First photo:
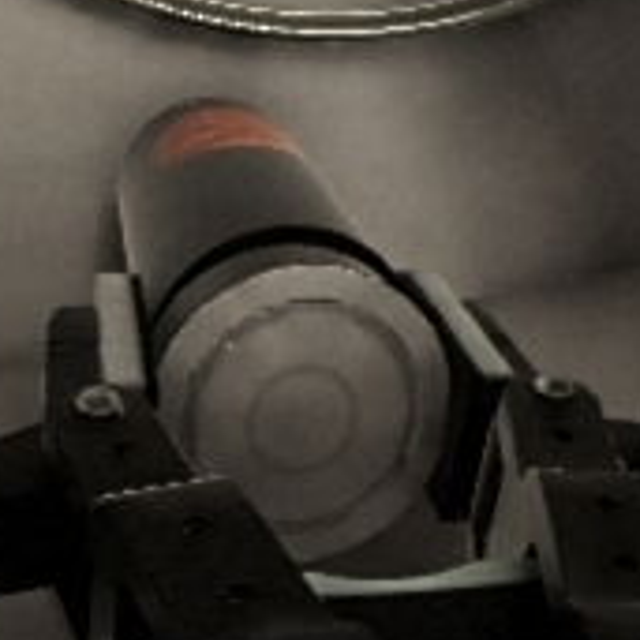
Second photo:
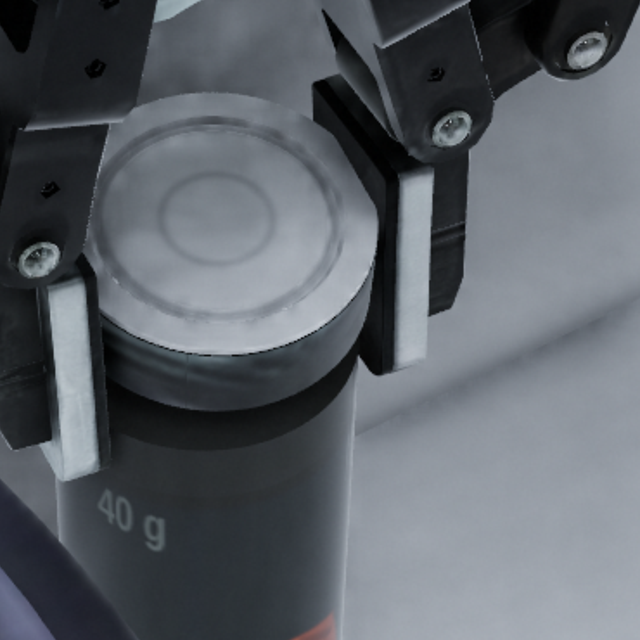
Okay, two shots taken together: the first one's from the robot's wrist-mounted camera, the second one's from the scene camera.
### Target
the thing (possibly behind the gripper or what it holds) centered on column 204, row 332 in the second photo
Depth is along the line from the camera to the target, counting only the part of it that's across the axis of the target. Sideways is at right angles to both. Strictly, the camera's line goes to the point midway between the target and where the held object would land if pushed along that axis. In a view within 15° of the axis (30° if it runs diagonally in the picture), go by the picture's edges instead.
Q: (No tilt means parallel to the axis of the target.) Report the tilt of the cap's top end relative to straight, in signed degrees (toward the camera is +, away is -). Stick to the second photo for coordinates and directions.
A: +8°
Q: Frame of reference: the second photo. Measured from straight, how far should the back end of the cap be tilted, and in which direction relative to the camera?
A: 8°, away from the camera
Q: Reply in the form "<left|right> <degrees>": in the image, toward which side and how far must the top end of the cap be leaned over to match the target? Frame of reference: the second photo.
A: left 2
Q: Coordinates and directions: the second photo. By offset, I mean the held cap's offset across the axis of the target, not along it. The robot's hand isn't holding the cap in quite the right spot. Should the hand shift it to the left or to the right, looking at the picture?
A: It should shift it to the left.
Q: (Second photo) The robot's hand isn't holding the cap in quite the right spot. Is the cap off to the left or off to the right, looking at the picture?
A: It's off to the right.
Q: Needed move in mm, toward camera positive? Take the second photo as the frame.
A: 1.3 mm
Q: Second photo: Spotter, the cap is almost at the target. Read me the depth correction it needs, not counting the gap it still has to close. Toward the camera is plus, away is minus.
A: +1.3 mm
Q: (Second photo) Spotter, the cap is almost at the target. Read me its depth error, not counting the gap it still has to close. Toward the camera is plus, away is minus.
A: -1.3 mm
